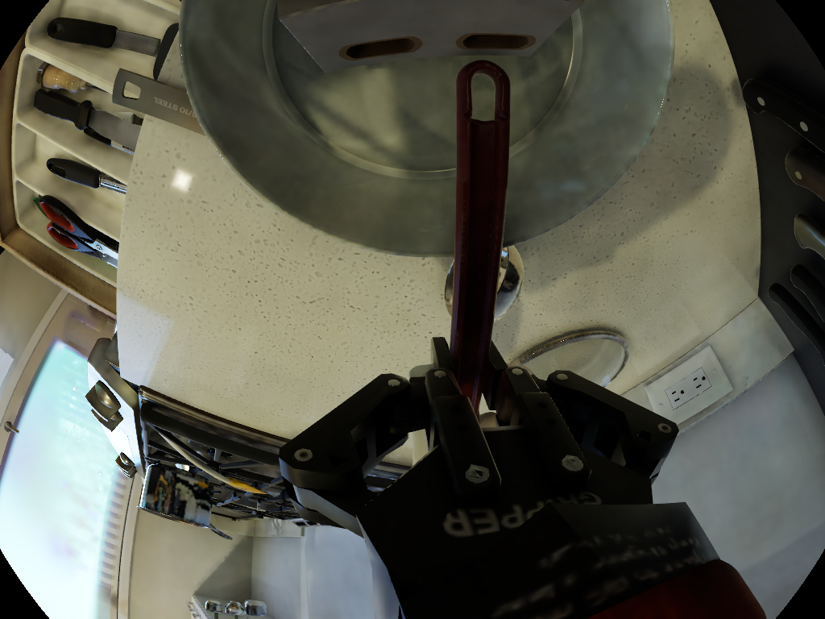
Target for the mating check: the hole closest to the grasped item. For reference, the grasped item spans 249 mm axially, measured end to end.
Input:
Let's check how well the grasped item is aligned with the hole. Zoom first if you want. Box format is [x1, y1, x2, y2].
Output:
[360, 0, 600, 240]
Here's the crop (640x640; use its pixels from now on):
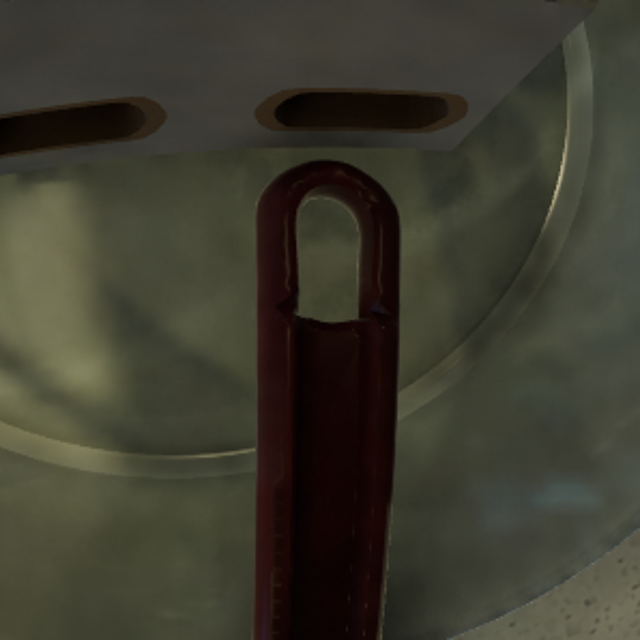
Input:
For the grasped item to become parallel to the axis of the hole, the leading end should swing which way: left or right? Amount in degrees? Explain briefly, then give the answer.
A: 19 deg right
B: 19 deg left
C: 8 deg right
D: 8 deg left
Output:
Leading end at (328, 161)
50 mm back along its center line: (323, 500)
If it were straight, that would be at (370, 502)
The difference has a component of 47.4 px left
At about 7.13 px/mm, that's 47.4 / 7.13 = 6.6 mm
Its tail end leans asin(6.6 / 50) = 8° that way, so its leading end points right
Answer: D
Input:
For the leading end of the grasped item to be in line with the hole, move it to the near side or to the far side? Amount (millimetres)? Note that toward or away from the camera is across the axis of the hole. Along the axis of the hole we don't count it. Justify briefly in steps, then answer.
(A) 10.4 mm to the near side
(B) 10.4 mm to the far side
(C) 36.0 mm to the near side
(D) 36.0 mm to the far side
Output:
Leading end at (328, 161), hole at (362, 111)
Gap along the axis ≈ 3.0 mm
Pushed straight in, it lands at (325, 142)
Its miss has a component of 28.3 px to the far side
Scale that way ≈ 2.71 px/mm
Offset = 28.3 / 2.71 = 10.4 mm
Answer: A
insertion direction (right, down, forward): [-0.12, -0.93, -0.36]
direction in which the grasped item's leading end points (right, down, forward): [0.00, -0.90, -0.43]
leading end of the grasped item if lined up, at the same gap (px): (366, 130)
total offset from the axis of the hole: 11.9 mm
